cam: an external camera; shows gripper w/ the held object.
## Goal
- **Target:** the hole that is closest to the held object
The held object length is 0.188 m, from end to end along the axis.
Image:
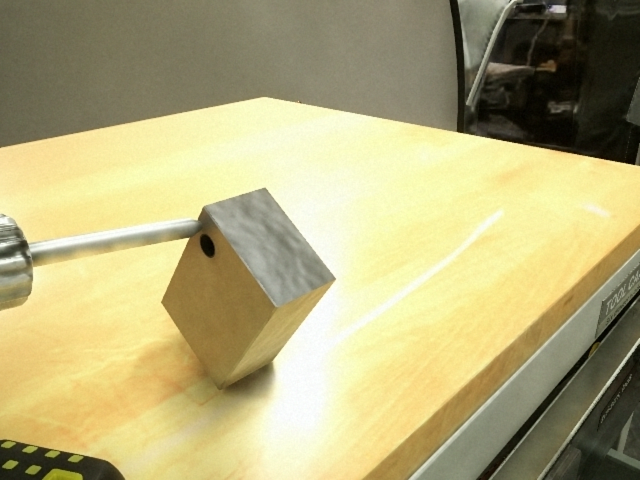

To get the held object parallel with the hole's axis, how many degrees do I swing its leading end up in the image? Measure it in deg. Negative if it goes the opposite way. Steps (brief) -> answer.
Leading end at (199, 225)
50 mm back along its center line: (42, 249)
If it were straight, that would be at (45, 276)
The difference has a component of 26.0 px up in the image
At about 3.8 px/mm, that's 26.0 / 3.8 = 6.8 mm
Its rear end leans asin(6.8 / 50) = 8° that way, so its leading end points down in the image
So: 8
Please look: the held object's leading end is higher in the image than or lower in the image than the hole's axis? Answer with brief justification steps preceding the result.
Leading end at (199, 225), hole at (207, 245)
Gap along the axis ≈ 0.4 mm
Pushed straight in, it lands at (200, 225)
Its miss has a component of 21.4 px up in the image
Scale that way ≈ 3.12 px/mm
Offset = 21.4 / 3.12 = 6.9 mm
So: higher
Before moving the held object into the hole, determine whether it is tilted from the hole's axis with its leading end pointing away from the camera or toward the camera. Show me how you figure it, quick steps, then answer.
If it were straight, the held object would be seen about 59° from end-on
It's seen about 55° from end-on
Its rear end leans 59 - 55 = 4° toward the camera, so its leading end points away from the camera
So: away
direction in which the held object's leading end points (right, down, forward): [0.68, -0.14, 0.72]
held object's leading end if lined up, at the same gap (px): (206, 246)
